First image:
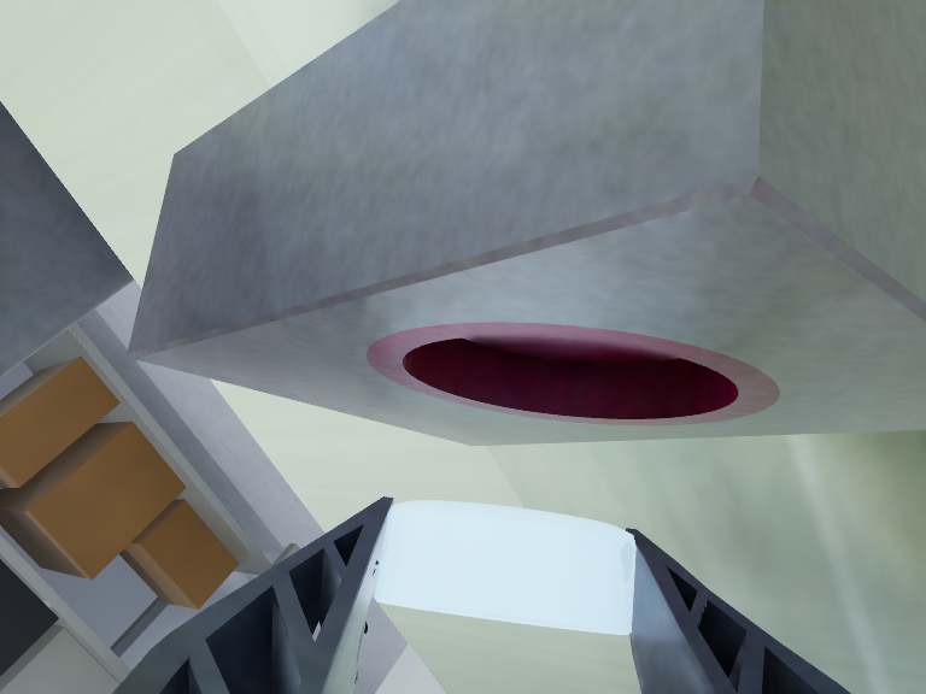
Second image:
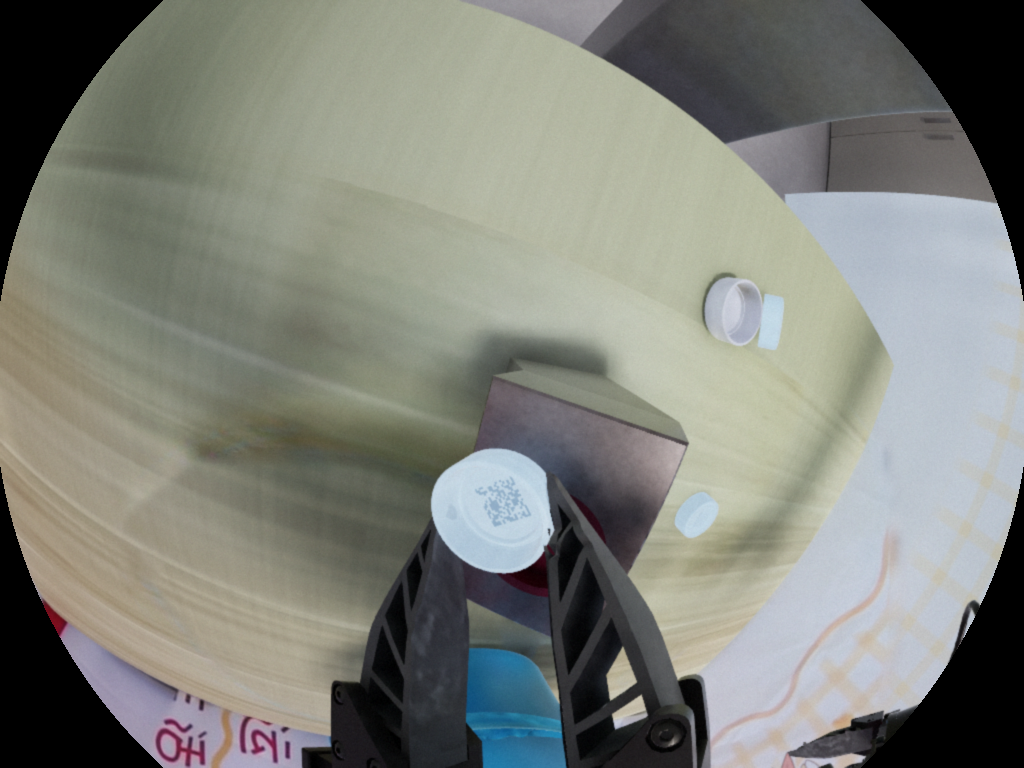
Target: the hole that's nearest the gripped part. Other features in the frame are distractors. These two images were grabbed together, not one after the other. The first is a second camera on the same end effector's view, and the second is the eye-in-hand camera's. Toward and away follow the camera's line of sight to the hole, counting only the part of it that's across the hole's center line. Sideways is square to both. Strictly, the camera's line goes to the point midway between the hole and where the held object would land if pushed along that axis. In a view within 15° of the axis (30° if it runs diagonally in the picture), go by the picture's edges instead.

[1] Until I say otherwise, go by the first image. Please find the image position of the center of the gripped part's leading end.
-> (511, 518)

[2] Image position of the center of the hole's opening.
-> (565, 384)

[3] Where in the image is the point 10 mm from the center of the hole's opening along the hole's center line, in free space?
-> (557, 474)

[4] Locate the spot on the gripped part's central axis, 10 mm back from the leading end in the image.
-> (503, 596)

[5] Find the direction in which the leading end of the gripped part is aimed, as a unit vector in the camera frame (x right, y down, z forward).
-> [0.12, -0.95, 0.28]

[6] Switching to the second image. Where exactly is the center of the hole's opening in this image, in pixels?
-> (539, 545)

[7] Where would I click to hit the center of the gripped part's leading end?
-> (504, 501)

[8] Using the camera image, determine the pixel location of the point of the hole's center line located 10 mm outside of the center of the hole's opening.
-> (529, 561)

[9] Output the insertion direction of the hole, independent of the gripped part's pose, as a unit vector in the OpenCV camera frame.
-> [0.36, -0.09, 0.93]

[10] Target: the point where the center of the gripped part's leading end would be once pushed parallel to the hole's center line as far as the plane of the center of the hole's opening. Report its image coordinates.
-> (520, 484)

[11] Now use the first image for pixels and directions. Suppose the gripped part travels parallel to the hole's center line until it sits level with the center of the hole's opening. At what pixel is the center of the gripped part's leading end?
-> (522, 416)

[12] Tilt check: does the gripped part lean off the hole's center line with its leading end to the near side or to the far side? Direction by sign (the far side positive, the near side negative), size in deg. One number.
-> +1

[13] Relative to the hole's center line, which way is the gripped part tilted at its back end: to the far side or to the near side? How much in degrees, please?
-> Near side, 1°

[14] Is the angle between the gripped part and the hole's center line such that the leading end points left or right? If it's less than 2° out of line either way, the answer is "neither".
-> neither

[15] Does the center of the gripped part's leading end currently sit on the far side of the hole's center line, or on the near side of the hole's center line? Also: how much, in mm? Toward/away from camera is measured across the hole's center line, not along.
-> Far side, 21.7 mm

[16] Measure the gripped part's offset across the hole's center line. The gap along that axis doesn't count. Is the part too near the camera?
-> No

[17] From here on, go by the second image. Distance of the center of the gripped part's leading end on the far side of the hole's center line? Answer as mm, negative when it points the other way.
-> -14.7

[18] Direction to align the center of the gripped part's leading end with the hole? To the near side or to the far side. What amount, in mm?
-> Far side, 14.7 mm
